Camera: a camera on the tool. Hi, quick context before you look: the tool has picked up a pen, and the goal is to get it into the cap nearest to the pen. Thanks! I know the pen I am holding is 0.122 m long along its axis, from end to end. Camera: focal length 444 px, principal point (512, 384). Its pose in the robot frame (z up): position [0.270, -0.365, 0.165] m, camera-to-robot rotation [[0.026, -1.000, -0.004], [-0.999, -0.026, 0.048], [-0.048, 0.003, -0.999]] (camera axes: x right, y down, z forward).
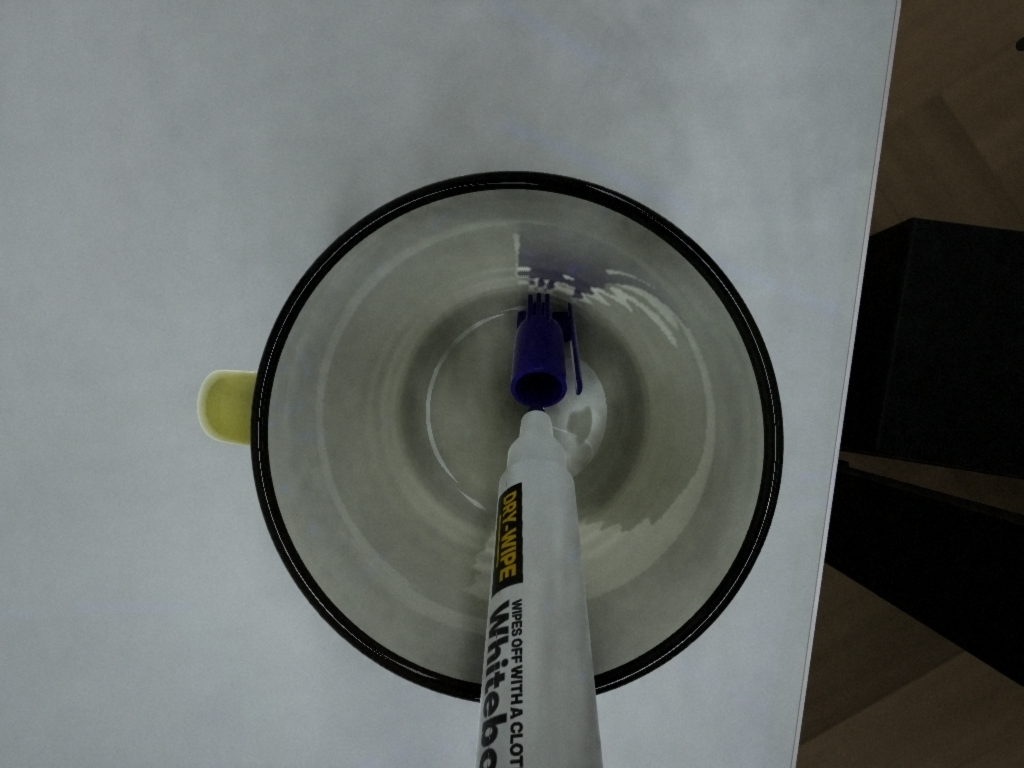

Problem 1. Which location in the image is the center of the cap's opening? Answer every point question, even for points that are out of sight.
(538, 389)
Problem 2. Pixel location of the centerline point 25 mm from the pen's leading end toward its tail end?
(536, 474)
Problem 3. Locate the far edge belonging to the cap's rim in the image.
(538, 405)
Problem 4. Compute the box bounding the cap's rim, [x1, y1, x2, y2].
[515, 371, 562, 405]
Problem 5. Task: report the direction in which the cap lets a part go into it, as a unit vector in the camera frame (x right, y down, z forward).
[0.05, -0.69, 0.72]
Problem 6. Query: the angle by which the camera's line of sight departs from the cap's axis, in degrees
44
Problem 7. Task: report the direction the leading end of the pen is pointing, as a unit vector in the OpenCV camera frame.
[0.04, -0.54, 0.84]
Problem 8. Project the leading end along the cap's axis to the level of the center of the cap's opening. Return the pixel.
(536, 375)
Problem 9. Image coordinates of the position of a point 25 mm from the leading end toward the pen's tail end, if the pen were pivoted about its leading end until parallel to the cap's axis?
(534, 489)
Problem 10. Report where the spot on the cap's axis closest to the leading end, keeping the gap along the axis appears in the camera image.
(538, 417)
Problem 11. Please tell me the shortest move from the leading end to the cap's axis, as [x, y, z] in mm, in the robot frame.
[-3.7, -0.7, -3.5]
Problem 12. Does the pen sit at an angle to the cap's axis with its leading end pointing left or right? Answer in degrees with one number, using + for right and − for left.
-1
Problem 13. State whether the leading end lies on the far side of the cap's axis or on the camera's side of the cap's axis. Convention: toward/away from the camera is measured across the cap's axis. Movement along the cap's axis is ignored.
camera's side
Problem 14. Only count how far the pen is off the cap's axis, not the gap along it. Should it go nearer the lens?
No
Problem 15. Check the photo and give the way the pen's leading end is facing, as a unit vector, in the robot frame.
[0.54, 0.01, -0.84]
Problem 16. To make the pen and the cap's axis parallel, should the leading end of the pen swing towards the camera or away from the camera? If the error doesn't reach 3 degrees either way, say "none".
towards
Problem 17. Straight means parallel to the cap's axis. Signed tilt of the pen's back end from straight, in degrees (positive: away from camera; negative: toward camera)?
-11°
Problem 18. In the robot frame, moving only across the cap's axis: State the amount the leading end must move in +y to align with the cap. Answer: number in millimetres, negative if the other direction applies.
-1
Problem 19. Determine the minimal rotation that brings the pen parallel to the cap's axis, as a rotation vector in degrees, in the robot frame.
[-1, -11, -1]
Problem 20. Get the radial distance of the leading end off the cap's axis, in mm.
5
